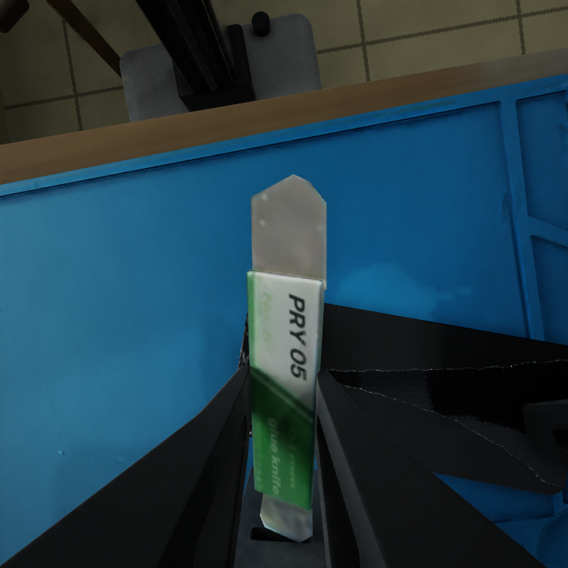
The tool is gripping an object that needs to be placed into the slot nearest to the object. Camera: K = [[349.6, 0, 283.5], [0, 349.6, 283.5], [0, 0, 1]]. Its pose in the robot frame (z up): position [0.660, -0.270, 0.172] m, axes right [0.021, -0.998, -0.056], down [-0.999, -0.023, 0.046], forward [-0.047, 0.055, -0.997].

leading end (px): (283, 536)
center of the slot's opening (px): (282, 535)
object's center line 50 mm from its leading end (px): (286, 422)
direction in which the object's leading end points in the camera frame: [-0.02, 0.96, 0.30]
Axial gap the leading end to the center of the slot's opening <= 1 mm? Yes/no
yes
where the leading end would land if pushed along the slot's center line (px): (283, 538)
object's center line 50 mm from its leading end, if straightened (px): (286, 403)
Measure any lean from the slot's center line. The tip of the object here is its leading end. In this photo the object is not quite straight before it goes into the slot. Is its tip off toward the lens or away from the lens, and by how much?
Away from the lens, 14.5°
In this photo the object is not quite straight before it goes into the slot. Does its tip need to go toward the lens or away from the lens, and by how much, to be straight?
Toward the lens, 14.5°
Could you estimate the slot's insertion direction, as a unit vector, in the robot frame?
[-1.00, 0.00, 0.00]
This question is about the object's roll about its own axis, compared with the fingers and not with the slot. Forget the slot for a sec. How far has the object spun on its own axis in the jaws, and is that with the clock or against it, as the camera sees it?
18.8 degrees with the clock
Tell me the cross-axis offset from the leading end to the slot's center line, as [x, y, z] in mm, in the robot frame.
[0.0, 0.5, -1.8]
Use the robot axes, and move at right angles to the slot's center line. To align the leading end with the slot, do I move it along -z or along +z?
-z
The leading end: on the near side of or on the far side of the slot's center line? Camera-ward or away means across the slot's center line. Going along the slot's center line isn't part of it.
near side
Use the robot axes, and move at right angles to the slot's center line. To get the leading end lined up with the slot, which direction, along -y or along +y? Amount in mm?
+y, 0.5 mm
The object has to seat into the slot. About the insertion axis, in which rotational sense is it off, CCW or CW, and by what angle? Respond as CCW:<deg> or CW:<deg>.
CW:16.0
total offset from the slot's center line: 1.9 mm
